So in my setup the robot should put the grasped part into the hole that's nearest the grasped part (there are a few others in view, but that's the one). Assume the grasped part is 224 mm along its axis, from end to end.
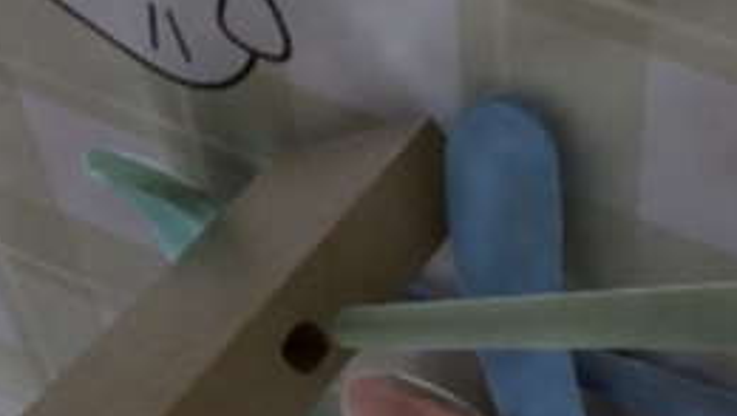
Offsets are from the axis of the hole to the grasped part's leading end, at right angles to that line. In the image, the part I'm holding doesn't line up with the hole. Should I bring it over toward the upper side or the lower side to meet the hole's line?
lower
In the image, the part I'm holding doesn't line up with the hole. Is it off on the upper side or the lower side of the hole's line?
upper
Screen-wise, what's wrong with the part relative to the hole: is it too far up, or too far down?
It's too far up on the screen.
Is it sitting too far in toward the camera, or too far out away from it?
Too far out away from it
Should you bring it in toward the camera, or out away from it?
In toward the camera
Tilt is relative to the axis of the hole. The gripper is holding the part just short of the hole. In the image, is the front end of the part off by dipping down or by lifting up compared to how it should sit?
up
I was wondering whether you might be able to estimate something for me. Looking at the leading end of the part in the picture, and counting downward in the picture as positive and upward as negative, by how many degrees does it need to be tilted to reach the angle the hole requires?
+3°
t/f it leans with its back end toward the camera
true
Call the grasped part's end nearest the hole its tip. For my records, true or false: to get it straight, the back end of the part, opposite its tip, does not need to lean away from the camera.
False
